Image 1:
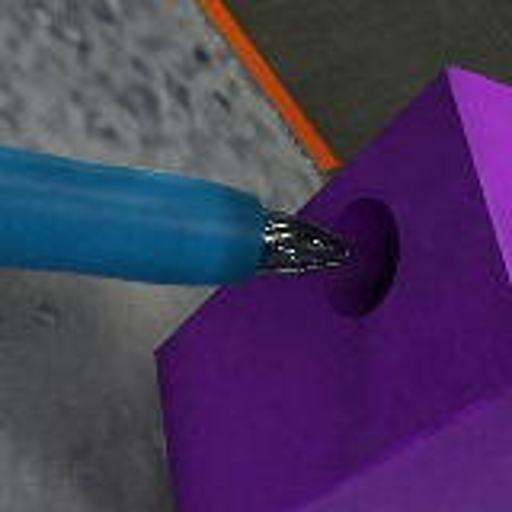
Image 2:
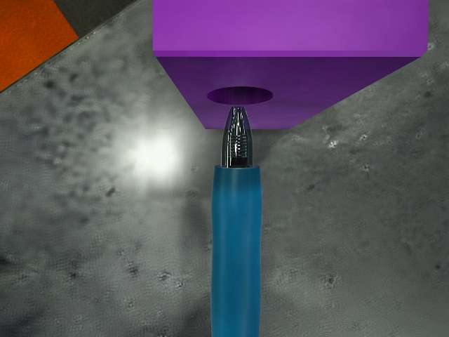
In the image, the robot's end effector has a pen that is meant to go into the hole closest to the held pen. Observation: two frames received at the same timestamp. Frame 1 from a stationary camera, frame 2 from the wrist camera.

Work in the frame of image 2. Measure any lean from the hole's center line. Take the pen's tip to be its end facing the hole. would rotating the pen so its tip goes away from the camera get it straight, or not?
yes
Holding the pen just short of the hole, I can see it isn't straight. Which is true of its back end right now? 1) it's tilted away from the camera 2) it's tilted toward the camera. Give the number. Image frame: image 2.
1
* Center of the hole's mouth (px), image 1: (358, 258)
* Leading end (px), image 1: (342, 252)
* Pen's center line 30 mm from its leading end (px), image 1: (74, 217)
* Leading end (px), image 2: (237, 107)
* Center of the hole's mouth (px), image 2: (239, 96)
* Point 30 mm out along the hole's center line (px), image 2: (238, 241)
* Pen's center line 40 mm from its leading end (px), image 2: (236, 288)
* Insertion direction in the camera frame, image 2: [0.01, -1.00, -0.02]
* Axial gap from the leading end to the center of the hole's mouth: 2 mm
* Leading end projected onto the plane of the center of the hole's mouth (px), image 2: (237, 97)
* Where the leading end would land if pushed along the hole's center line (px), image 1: (357, 255)
